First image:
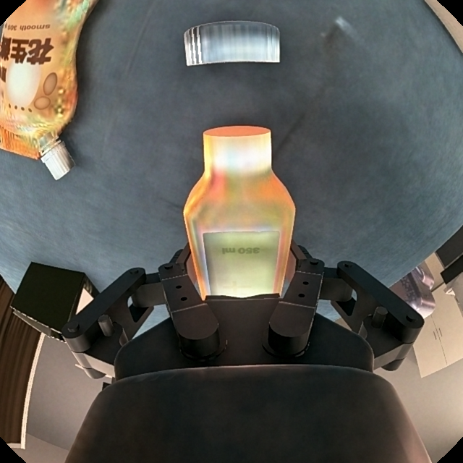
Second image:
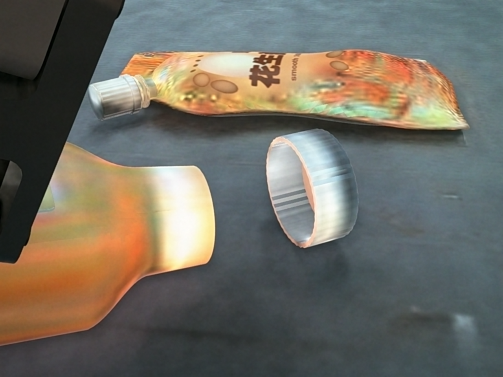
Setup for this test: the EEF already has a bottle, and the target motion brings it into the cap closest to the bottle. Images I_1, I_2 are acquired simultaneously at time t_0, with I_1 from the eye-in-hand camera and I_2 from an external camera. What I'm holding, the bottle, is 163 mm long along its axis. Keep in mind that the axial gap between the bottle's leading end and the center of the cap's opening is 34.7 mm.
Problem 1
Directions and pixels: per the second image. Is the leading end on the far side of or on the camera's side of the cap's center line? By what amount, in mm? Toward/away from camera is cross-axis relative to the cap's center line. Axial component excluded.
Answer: Camera's side, 0.6 mm

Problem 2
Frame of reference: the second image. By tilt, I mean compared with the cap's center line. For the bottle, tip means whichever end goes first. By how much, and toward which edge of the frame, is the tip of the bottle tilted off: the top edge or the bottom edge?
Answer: 7° toward the bottom edge

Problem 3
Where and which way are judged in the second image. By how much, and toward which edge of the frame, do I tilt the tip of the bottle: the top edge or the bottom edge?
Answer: 7° toward the top edge

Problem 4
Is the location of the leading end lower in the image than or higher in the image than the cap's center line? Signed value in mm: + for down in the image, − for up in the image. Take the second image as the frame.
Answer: -0.2

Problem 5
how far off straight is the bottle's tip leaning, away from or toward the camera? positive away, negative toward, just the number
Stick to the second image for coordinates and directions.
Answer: +5°

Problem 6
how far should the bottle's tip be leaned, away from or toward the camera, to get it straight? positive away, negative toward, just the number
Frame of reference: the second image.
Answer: -5°
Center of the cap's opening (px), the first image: (233, 61)
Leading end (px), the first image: (236, 130)
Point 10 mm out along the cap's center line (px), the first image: (234, 82)
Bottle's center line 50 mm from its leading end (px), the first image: (239, 215)
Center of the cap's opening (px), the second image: (289, 192)
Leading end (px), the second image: (197, 215)
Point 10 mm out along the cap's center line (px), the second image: (264, 199)
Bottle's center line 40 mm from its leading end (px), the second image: (73, 229)
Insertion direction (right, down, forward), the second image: [0.92, -0.22, 0.33]
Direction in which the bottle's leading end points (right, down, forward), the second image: [0.91, -0.09, 0.41]
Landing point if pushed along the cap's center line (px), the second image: (290, 191)
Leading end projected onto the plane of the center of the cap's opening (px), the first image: (234, 61)
